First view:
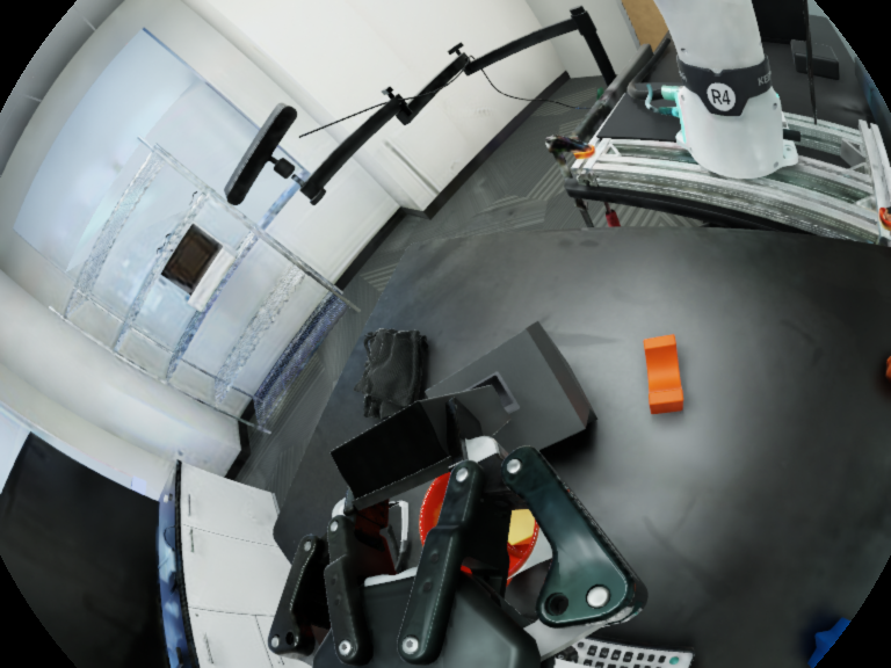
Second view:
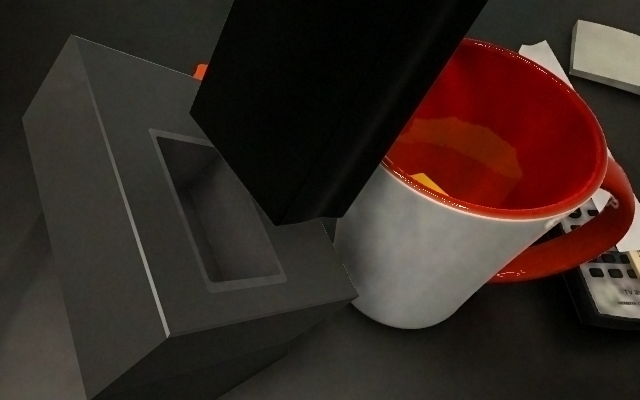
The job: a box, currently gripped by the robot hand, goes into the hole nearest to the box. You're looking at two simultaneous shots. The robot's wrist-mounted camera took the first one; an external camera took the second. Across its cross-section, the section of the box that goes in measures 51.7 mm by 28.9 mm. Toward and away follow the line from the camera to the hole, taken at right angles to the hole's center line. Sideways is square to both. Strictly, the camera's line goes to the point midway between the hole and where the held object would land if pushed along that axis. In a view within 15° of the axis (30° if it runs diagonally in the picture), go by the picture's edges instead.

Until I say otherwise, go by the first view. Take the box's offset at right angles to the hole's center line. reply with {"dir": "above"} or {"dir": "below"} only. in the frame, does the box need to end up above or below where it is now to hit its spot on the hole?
{"dir": "above"}
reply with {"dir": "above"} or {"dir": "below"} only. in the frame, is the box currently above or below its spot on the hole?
{"dir": "below"}
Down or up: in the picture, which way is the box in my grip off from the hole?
down
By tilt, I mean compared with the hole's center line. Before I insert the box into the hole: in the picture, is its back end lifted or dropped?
Lifted
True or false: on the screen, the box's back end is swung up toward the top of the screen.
True
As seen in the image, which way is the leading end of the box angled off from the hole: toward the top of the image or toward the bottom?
bottom
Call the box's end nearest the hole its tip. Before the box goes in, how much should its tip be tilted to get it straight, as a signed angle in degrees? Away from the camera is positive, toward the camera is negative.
-15.4°
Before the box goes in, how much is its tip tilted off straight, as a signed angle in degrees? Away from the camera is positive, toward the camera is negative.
+15.4°
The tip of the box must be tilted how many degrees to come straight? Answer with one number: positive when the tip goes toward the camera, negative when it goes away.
+15.4°
